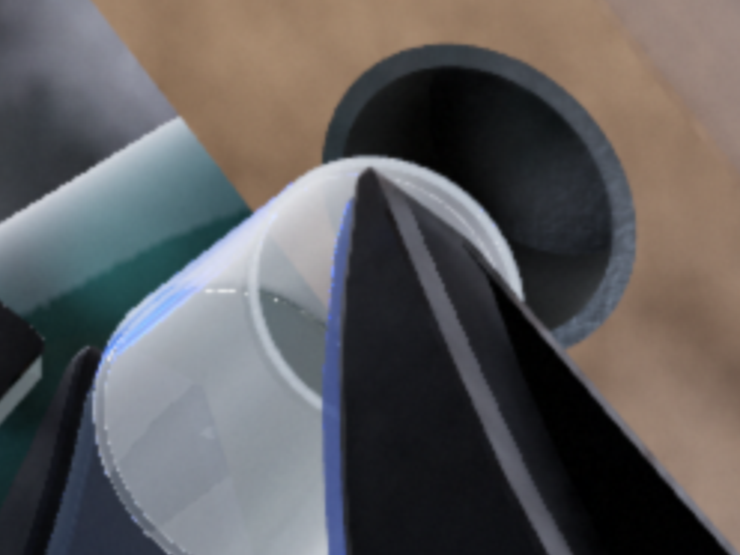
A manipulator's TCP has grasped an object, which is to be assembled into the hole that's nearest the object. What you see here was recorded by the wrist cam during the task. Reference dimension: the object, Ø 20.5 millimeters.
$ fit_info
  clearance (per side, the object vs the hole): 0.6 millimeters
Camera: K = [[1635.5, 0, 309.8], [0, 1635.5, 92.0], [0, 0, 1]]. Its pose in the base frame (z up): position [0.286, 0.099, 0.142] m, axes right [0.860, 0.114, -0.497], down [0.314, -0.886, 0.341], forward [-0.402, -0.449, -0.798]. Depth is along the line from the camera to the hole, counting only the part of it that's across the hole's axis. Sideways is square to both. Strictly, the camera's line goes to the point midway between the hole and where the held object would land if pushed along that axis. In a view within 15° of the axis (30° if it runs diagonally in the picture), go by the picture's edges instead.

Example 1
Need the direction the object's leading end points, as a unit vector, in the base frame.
[-0.11, -0.17, -0.98]
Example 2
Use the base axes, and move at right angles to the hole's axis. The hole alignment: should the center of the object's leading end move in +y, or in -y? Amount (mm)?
4.6 mm +y
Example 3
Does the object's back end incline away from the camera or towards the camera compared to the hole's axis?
Towards
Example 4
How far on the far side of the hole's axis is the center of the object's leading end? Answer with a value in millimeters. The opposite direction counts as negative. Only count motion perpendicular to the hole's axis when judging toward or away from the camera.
+5.1
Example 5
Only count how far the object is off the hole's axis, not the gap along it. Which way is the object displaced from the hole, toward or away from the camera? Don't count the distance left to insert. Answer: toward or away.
away
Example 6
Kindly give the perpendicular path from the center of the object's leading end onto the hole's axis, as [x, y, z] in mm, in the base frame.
[2.3, 4.6, 0.0]
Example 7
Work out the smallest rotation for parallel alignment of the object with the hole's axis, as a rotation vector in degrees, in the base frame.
[10, -6, 0]
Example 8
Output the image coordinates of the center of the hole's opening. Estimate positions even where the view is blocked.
(471, 206)
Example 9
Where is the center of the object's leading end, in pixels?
(382, 297)
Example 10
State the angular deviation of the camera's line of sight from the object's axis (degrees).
28
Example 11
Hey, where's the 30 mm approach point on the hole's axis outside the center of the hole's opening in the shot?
(256, 409)
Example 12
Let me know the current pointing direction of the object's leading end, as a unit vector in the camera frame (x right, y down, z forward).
[0.37, -0.22, 0.90]
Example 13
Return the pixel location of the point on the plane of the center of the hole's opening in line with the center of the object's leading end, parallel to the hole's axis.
(433, 248)
